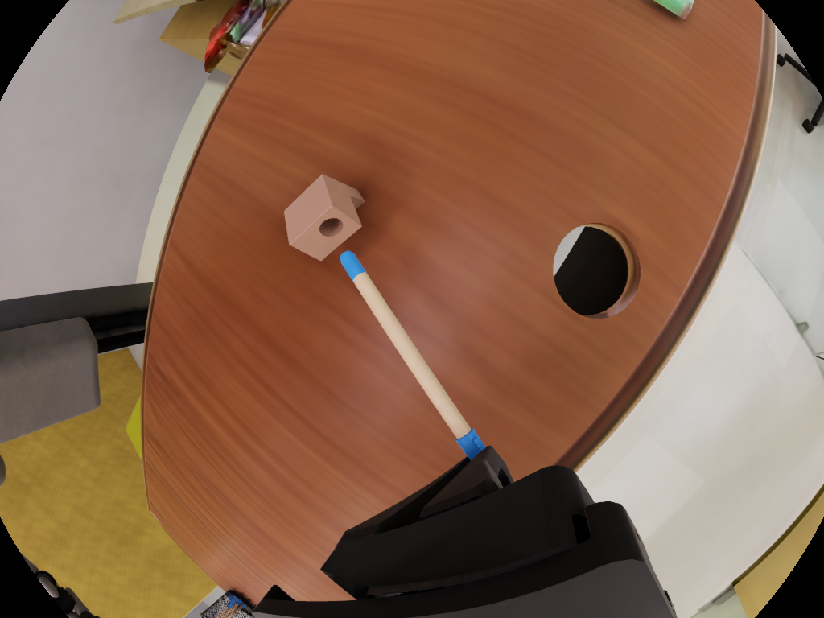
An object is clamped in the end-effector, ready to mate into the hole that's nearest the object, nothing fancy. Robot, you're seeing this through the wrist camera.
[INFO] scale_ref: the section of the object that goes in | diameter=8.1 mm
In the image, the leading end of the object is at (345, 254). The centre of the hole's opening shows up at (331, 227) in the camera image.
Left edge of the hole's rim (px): (319, 231)
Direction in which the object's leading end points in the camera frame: [-0.55, -0.81, 0.18]
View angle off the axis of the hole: 43.2°
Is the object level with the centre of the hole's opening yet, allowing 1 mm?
No
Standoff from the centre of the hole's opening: 22.9 mm
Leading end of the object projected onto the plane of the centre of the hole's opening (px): (335, 224)
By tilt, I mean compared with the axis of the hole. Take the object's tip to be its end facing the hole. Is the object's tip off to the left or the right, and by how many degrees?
The left, 12.7°
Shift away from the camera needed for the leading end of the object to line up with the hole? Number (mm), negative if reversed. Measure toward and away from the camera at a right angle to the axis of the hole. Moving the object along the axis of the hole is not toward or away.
1.0
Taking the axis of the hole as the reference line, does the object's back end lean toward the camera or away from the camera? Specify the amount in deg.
15.2° away
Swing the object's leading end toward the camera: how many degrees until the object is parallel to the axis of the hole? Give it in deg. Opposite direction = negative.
-15.2
